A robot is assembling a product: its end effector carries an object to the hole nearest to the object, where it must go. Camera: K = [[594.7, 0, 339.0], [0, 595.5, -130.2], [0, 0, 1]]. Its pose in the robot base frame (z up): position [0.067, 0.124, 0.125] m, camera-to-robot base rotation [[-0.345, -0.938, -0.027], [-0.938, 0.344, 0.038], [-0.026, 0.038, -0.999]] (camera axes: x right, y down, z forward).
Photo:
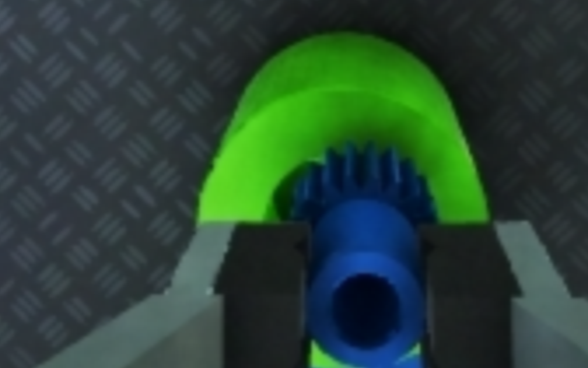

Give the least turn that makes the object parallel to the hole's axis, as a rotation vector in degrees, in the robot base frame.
[0, 0, 0]
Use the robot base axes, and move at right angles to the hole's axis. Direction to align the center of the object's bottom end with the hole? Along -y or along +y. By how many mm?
6 mm +y
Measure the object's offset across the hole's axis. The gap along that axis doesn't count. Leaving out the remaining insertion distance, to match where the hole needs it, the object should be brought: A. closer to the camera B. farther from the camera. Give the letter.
B
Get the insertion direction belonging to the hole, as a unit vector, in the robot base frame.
[0.00, 0.00, -1.00]
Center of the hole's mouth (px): (342, 232)
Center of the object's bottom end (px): (362, 209)
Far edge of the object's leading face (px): (362, 280)
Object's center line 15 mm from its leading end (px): (364, 279)
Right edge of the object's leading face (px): (434, 211)
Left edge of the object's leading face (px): (291, 208)
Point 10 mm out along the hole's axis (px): (340, 275)
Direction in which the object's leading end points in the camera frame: [0.02, -0.03, 1.00]
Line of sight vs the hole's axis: 33.5°
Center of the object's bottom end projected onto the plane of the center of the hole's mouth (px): (362, 186)
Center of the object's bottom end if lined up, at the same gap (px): (341, 258)
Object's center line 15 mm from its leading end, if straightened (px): (364, 280)
